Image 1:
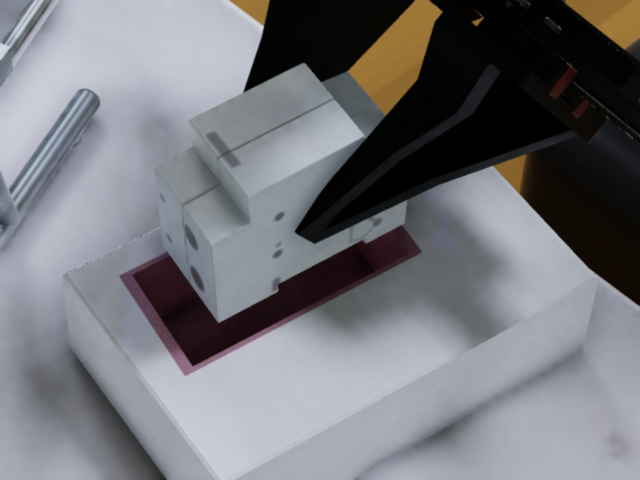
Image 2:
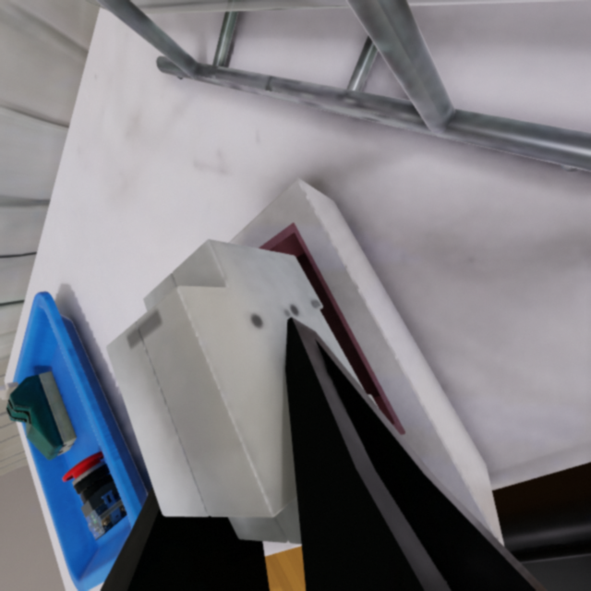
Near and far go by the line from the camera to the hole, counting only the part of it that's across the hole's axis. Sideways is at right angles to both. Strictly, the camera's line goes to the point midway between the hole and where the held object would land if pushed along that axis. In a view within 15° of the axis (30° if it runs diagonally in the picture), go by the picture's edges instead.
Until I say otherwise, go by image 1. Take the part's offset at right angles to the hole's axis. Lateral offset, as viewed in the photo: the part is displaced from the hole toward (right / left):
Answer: Right
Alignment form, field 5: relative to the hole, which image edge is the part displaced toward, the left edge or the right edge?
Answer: Right edge
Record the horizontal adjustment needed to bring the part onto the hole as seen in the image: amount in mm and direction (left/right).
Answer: 3.6 mm left
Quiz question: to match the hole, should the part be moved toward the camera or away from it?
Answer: Toward it
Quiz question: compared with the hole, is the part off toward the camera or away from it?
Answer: Away from it
